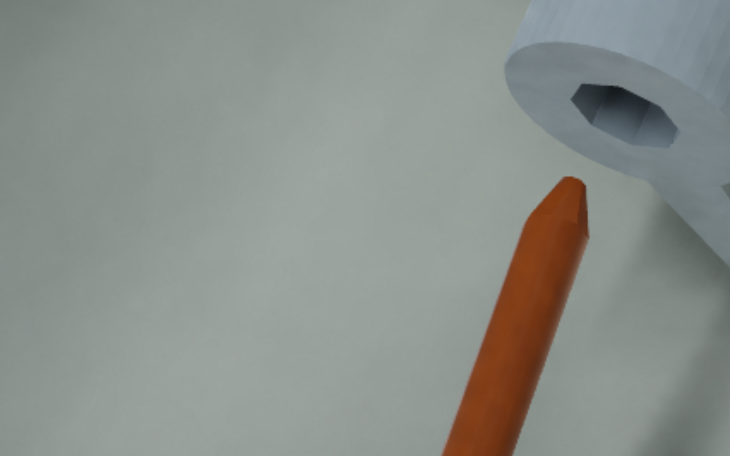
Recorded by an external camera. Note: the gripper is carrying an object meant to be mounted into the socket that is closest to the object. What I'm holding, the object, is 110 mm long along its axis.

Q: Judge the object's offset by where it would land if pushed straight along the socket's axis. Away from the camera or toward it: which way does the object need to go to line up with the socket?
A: away
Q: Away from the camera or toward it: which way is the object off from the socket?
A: toward
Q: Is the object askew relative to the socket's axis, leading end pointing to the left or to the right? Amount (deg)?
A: left, 4 deg
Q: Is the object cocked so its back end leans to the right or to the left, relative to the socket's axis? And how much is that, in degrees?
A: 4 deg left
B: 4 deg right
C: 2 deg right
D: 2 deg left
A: B
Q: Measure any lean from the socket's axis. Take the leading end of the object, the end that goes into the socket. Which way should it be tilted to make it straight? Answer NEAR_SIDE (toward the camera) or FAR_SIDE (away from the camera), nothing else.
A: NEAR_SIDE
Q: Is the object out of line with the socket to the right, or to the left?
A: left
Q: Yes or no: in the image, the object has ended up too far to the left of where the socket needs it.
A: Yes
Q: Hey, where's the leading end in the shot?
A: (573, 183)
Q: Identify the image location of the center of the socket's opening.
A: (625, 115)
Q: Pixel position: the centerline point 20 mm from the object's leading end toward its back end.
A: (514, 347)
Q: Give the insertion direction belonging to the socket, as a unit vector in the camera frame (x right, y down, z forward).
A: [0.37, -0.83, 0.41]
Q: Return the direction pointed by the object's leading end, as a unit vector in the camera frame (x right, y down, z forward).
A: [0.30, -0.82, 0.48]
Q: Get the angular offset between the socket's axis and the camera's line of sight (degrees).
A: 65 deg
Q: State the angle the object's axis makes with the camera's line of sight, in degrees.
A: 61 deg
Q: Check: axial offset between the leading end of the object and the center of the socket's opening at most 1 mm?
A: no
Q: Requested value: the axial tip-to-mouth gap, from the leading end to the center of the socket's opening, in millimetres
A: 10.7 mm
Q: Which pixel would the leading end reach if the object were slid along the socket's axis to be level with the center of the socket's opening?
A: (612, 96)
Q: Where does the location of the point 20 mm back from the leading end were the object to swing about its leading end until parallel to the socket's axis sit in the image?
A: (499, 348)
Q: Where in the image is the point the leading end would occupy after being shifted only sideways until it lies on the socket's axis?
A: (587, 202)
